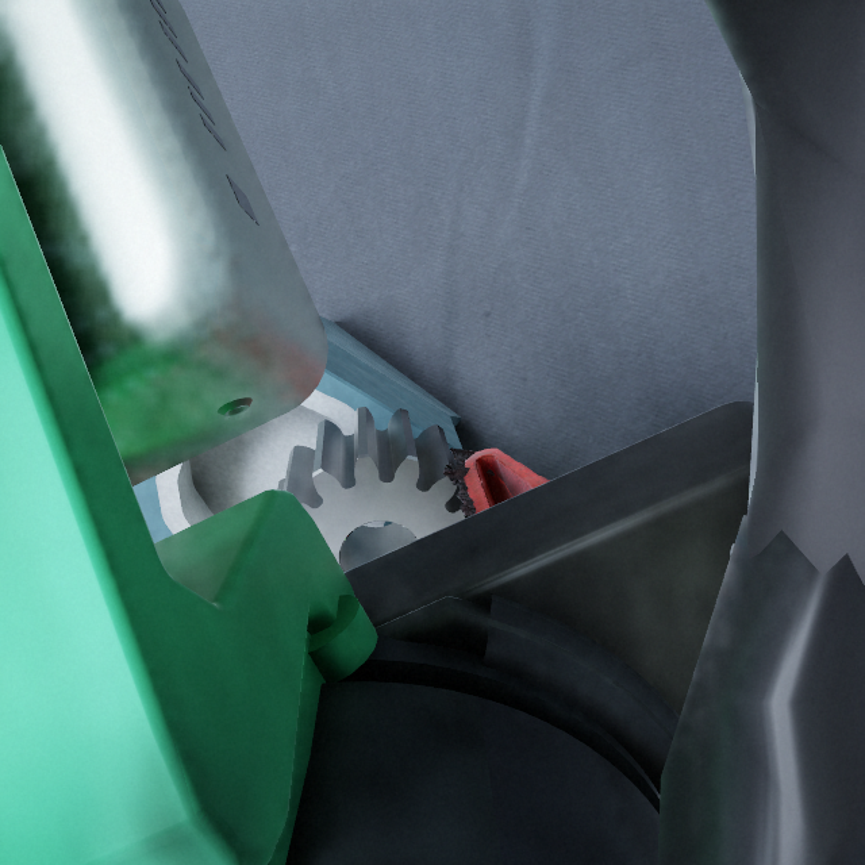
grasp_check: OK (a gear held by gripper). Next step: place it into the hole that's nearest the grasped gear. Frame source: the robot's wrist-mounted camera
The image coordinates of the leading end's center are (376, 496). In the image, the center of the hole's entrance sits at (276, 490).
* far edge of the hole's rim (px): (277, 571)
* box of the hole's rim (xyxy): [177, 402, 371, 571]
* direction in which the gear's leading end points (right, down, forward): [-0.10, -0.38, 0.92]
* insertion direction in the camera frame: [-0.12, -0.40, 0.91]
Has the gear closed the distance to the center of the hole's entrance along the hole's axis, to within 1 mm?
no
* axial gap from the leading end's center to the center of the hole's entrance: 19 mm
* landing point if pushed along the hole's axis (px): (372, 458)
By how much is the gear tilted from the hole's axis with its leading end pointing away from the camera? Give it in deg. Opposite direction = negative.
1.2
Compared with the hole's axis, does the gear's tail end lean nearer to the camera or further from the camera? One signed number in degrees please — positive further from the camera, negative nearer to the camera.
-1.2
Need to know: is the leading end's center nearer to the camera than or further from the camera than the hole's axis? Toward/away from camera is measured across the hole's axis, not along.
nearer
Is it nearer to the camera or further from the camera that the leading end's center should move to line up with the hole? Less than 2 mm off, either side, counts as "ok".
further
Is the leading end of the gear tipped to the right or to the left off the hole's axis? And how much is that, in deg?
right, 1.4°
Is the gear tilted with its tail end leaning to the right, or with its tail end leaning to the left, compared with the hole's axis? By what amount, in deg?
left, 1.4°
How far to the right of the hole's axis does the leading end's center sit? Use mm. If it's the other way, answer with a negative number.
23
